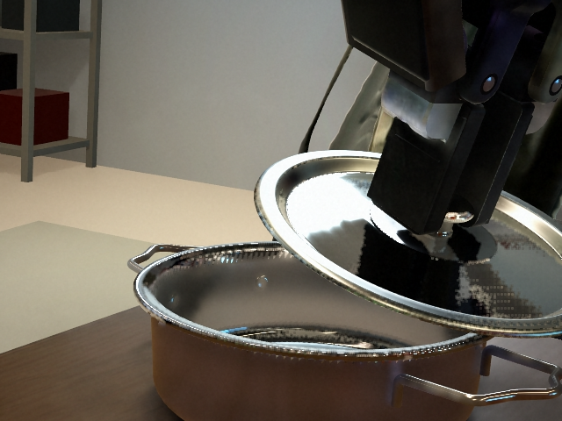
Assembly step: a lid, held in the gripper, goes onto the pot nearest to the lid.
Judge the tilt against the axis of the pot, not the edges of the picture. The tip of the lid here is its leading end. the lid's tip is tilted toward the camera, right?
no
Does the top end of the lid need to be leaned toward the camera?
No
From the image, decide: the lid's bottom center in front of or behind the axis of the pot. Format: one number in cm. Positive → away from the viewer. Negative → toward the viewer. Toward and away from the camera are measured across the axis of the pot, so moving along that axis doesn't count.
1.2
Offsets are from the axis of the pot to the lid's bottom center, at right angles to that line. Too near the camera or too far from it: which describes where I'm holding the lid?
Too far from it.
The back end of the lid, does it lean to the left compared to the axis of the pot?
No
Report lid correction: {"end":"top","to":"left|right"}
{"end":"top","to":"left"}
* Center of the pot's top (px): (321, 288)
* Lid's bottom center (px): (429, 240)
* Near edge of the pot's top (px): (305, 352)
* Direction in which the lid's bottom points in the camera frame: [-0.24, 0.88, 0.42]
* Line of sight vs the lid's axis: 66°
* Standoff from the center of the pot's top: 1.3 cm
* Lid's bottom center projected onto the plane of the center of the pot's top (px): (424, 284)
